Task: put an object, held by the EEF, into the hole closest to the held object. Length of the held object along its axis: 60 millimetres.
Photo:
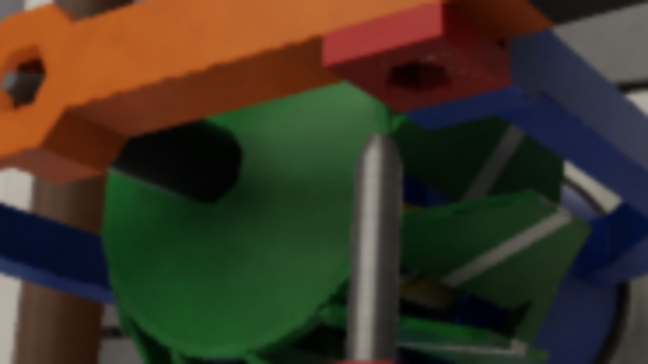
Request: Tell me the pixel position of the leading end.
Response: (380, 137)
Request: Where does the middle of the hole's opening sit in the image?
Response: (418, 76)
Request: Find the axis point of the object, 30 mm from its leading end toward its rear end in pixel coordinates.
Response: (370, 362)
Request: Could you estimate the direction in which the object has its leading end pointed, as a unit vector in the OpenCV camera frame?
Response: [0.00, -0.91, 0.41]
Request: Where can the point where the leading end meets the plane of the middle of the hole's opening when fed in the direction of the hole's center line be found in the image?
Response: (380, 74)
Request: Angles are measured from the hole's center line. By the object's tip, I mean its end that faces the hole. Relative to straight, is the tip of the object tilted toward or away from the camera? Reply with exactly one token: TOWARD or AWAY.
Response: AWAY
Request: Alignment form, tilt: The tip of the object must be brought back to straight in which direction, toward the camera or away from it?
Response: The tip must be brought back 6° toward the camera.
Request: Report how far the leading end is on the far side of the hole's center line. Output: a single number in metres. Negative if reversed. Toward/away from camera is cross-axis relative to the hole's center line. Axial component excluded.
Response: -0.001
